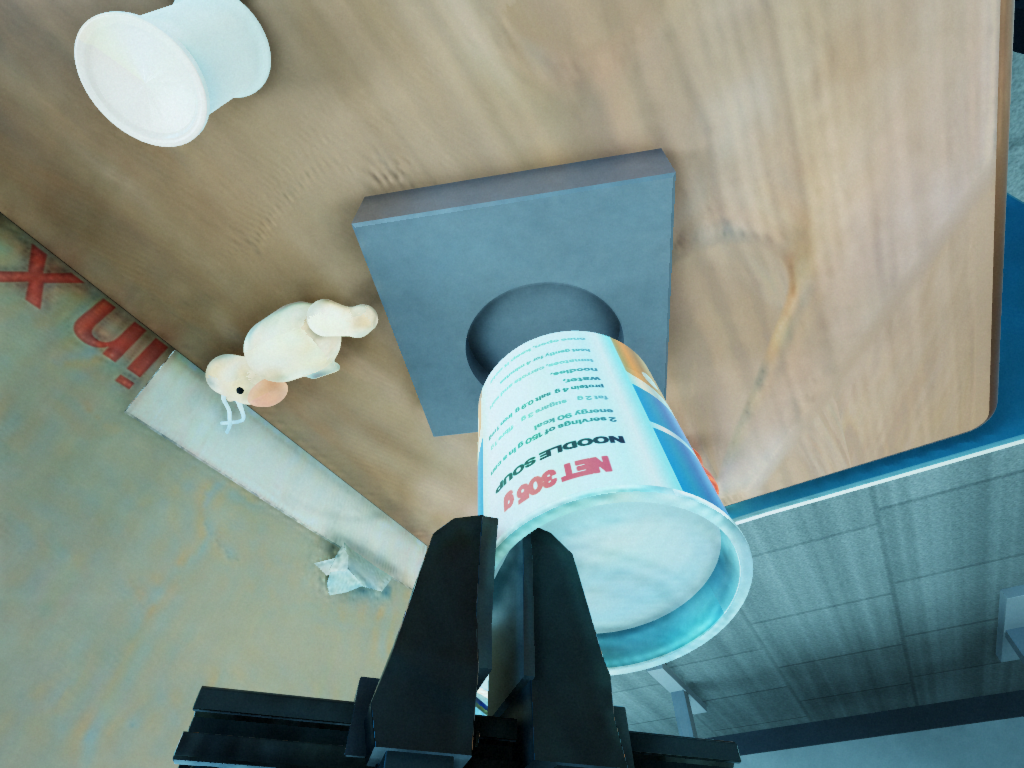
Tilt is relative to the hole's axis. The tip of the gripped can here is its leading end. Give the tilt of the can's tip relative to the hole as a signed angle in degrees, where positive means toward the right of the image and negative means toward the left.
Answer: -4°
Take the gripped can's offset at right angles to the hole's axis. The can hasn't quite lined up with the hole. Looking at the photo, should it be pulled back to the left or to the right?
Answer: It should be pulled back to the left.
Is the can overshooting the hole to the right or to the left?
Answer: right
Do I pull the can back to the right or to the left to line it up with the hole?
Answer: left
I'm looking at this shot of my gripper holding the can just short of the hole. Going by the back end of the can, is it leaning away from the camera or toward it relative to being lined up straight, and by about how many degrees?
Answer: Toward the camera, 11°
